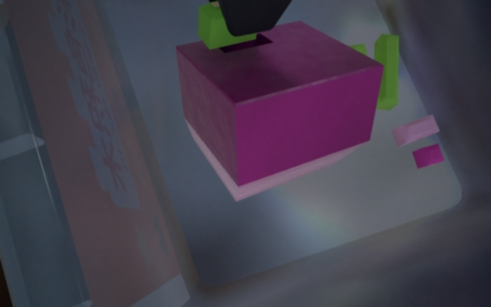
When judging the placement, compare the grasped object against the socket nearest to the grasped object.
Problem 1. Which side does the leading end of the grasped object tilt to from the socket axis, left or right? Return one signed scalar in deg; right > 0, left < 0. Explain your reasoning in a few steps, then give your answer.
Leading end at [227, 37]
10 mm back along its center line: [229, 7]
If it were straight, that would be at [225, 4]
The difference has a component of 4.1 px right
At about 3.39 px/mm, that's 4.1 / 3.39 = 1.2 mm
Its back end leans asin(1.2 / 10) = 7° that way, so its leading end points left
=> -7

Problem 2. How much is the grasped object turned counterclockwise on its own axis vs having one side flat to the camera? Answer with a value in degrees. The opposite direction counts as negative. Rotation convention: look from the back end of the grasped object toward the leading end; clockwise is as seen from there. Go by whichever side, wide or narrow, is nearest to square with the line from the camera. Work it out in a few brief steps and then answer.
Across its leading end, its midline runs from [203, 42] to [249, 32]
Square to the camera, that would run from [201, 34] to [253, 40]
So it's rolled about 31° counterclockwise
=> 31

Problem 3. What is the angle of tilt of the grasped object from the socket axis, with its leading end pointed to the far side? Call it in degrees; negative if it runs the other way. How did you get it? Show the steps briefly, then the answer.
If it were straight, the grasped object would be seen about 69° from end-on
It's seen about 57° from end-on
Its back end leans 69 - 57 = 12° to the near side, so its leading end points to the far side
=> 12

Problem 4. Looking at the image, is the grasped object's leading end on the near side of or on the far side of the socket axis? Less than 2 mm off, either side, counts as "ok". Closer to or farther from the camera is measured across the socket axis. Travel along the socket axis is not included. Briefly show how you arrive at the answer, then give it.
Leading end at [227, 37], socket at [243, 42]
Gap along the axis ≈ 4.0 mm
Pushed straight in, it lands at [227, 49]
Its miss has a component of 6.3 px to the near side
Scale that way ≈ 1.21 px/mm
Offset = 6.3 / 1.21 = 5.2 mm
=> Near side
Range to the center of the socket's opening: 14.1 cm
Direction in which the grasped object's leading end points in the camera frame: [-0.11, 0.66, 0.74]
